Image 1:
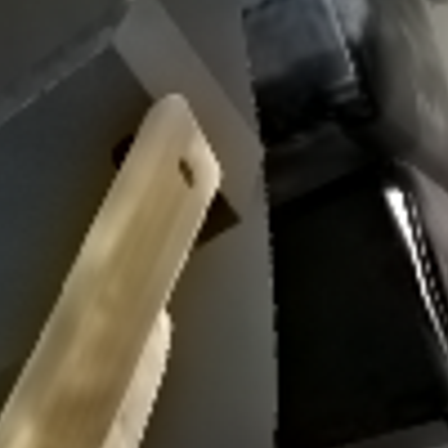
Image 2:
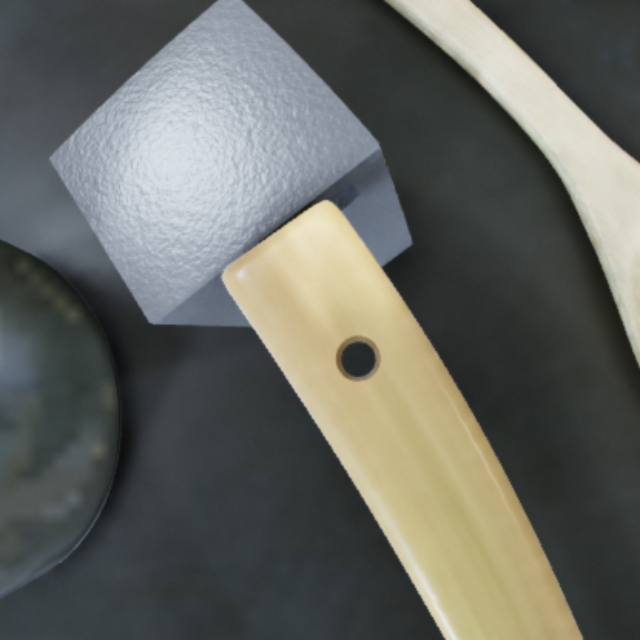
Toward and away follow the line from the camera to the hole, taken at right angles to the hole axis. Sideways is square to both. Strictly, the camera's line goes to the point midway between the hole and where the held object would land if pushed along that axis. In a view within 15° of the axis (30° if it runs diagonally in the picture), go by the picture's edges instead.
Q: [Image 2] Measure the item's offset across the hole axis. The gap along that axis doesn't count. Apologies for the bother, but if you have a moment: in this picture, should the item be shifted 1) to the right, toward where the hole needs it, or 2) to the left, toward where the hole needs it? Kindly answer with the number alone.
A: 1
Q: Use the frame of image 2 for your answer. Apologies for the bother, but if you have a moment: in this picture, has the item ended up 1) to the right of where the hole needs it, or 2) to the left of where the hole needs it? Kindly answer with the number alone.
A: 2
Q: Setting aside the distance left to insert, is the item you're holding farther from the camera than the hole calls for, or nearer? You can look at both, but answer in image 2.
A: Nearer
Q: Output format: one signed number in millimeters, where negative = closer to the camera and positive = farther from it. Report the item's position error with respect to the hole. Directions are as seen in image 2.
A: -9.6
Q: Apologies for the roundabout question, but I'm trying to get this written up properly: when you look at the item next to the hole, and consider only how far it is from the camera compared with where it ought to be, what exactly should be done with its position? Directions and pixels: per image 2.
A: Move it farther from the camera
